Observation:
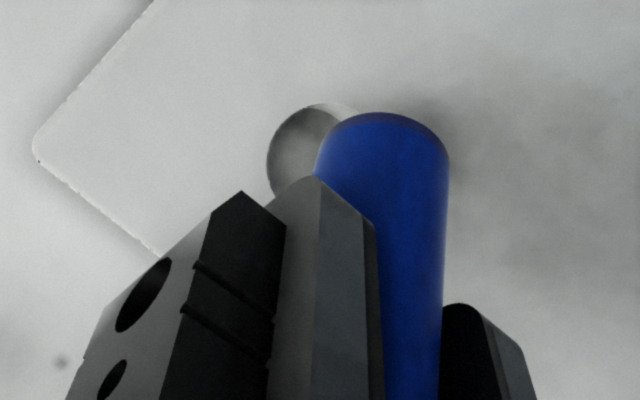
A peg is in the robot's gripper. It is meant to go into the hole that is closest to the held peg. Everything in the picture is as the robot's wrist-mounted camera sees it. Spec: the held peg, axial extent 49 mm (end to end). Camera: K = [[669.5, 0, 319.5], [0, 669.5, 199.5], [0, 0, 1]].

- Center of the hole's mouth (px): (326, 164)
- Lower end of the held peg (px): (383, 163)
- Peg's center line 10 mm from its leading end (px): (373, 220)
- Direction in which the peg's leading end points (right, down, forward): [0.17, -0.69, 0.71]
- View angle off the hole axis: 14.0 degrees
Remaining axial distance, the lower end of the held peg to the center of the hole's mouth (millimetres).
Hard to tell when looking along the axis: about 7 to 18 mm. A side view would help.
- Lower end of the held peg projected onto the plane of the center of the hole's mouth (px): (354, 159)
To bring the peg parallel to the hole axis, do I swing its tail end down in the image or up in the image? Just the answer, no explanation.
Up
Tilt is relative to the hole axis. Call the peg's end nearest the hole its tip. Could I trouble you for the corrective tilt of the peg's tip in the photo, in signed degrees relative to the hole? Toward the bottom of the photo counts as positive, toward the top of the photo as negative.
+41.4°
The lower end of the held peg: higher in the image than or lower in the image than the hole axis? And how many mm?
1.3 mm higher
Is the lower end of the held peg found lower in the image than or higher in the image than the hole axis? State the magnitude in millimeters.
1.3 mm higher
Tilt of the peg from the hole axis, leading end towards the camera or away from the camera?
Away
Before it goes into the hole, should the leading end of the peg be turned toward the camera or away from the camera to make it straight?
toward
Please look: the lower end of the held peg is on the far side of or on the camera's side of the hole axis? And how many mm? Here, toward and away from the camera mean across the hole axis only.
3.8 mm to the far side
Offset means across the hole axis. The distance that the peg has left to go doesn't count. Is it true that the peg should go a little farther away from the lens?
No
